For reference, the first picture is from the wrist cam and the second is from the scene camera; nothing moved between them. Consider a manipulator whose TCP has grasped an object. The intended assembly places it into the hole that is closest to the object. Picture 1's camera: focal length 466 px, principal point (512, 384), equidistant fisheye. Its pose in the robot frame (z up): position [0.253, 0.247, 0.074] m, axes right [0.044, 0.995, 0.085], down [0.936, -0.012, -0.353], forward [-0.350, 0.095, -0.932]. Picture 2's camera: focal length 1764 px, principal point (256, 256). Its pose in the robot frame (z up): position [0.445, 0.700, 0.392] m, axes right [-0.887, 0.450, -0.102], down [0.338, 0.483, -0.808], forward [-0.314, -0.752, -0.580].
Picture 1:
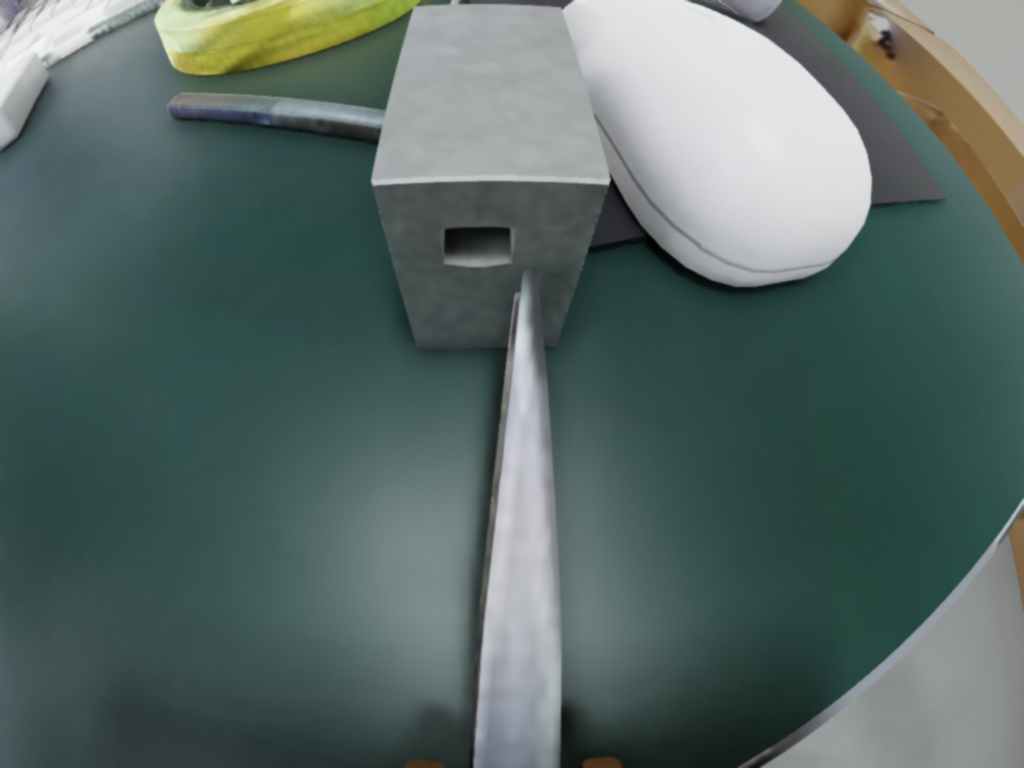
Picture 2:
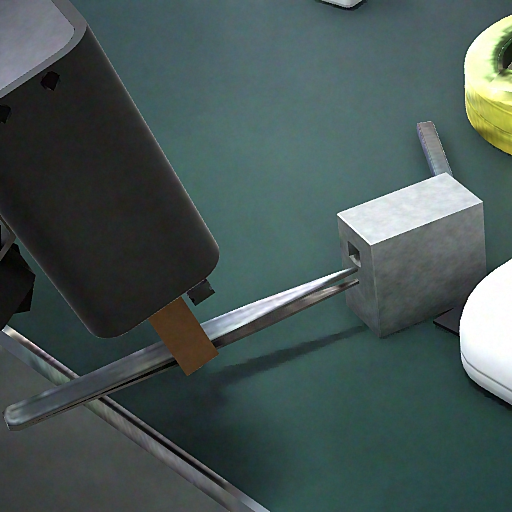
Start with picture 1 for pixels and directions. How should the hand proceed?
Swing the object's tail end 4 degrees right and 4 degrees closer to the camera, pivoting on its leading end. Turn it 6 degrees counterclockwise, as seen from its tail end. Move the object 5.6 mm left and 4.7 mm closer to the camera. Then push it straight in.

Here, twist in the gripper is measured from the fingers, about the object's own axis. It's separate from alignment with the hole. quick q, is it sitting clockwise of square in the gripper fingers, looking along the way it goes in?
yes
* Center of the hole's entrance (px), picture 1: (477, 248)
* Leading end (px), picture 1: (525, 283)
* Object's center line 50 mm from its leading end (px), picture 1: (515, 702)
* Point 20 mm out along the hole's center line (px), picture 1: (480, 409)
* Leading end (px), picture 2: (357, 274)
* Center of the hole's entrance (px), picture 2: (354, 254)
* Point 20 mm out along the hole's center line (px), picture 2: (304, 273)
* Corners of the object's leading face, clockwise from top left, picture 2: (355, 265), (357, 268), (359, 283), (357, 280)
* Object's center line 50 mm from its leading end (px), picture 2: (228, 329)
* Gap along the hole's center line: 2.4 mm
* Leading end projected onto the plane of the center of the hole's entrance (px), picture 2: (363, 272)
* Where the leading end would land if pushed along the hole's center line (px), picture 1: (524, 268)
